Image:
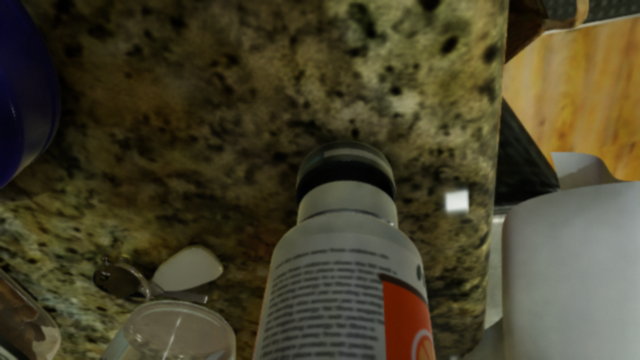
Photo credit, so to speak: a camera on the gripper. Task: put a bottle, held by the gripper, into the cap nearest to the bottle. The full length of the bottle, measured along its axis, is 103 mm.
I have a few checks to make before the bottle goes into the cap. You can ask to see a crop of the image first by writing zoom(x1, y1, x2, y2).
zoom(190, 30, 520, 360)
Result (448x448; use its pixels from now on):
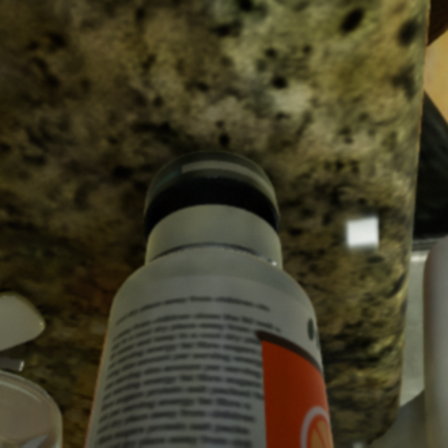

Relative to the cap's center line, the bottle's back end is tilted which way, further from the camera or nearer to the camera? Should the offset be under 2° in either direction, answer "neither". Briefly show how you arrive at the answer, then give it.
Leading end at [213, 250]
50 mm back along its center line: [208, 433]
If it were straight, that would be at [217, 421]
The difference has a component of 13.2 px further from the camera
At about 2.45 px/mm, that's 13.2 / 2.45 = 5.4 mm
Its back end leans asin(5.4 / 50) = 6° that way, so its leading end points nearer to the camera
Answer: Further
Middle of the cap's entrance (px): [210, 231]
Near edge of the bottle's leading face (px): [212, 204]
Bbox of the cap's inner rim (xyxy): [147, 180, 275, 275]
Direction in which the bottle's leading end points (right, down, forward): [0.07, -0.71, 0.70]
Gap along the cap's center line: 8.2 mm
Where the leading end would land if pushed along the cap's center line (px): [213, 231]
